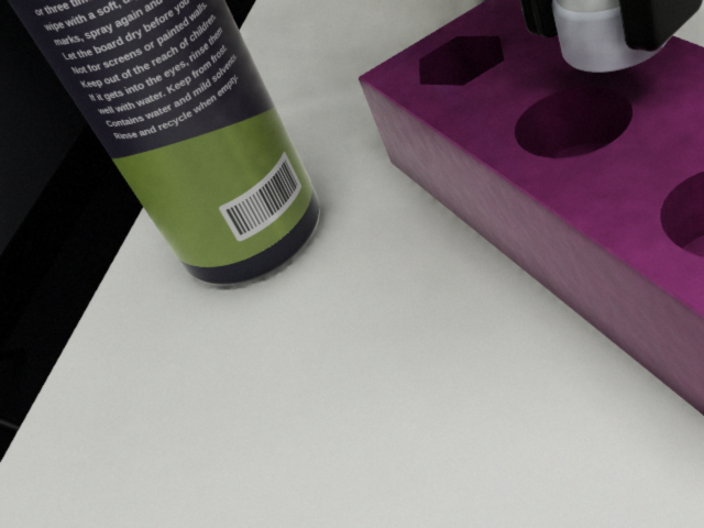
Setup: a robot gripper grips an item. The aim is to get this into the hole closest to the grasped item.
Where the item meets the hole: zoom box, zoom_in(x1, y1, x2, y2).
zoom_in(414, 0, 704, 290)
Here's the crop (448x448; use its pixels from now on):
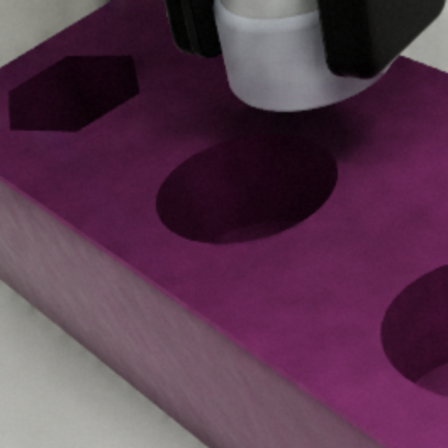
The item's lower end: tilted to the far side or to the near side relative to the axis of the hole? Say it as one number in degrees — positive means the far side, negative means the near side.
0
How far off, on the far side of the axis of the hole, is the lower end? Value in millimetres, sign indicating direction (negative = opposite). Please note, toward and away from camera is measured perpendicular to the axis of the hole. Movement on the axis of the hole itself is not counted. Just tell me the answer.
8.2
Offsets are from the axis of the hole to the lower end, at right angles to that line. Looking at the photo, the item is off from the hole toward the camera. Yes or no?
No
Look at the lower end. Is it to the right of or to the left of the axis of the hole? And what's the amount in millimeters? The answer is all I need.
right, 13.1 mm
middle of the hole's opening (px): [244, 186]
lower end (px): [311, 65]
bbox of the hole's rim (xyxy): [156, 133, 338, 243]
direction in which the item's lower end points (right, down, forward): [0.34, 0.70, 0.63]
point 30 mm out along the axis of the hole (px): [210, 21]
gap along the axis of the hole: 13.9 mm
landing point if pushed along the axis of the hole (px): [322, 139]
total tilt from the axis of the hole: 1°
